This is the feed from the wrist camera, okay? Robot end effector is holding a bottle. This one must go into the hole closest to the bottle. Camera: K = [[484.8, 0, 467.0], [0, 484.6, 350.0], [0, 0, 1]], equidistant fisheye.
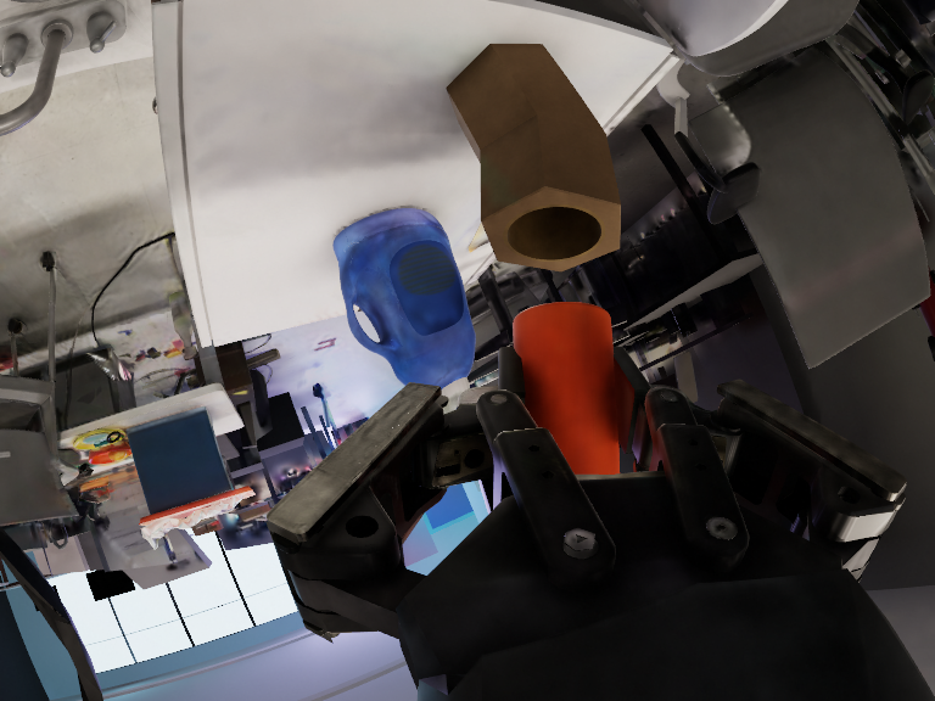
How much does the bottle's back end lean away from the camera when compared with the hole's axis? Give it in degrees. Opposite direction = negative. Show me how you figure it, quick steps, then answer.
If it were straight, the bottle would be seen about 66° from end-on
It's seen about 70° from end-on
Its back end leans 70 - 66 = 4° away from the camera, so its leading end points toward the camera
Answer: 4
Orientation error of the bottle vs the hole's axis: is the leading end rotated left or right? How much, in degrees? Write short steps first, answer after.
Leading end at [561, 318]
30 mm back along its center line: [565, 402]
If it were straight, that would be at [566, 401]
The difference has a component of 1.0 px left
At about 2.97 px/mm, that's 1.0 / 2.97 = 0.3 mm
Its back end leans asin(0.3 / 30) = 1° that way, so its leading end points right
Answer: 1 deg right
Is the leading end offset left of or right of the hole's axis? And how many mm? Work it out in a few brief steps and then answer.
Leading end at [561, 318], hole at [554, 235]
Gap along the axis ≈ 36.7 mm
Pushed straight in, it lands at [554, 232]
Its miss has a component of 0.4 px right
Scale that way ≈ 2.56 px/mm
Offset = 0.4 / 2.56 = 0.2 mm
Answer: 0.2 mm right
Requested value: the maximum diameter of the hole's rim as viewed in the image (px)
94
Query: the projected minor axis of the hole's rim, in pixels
52
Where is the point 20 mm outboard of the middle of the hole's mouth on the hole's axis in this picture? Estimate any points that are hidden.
[558, 280]
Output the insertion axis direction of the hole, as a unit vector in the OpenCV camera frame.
[0.01, -0.94, 0.35]
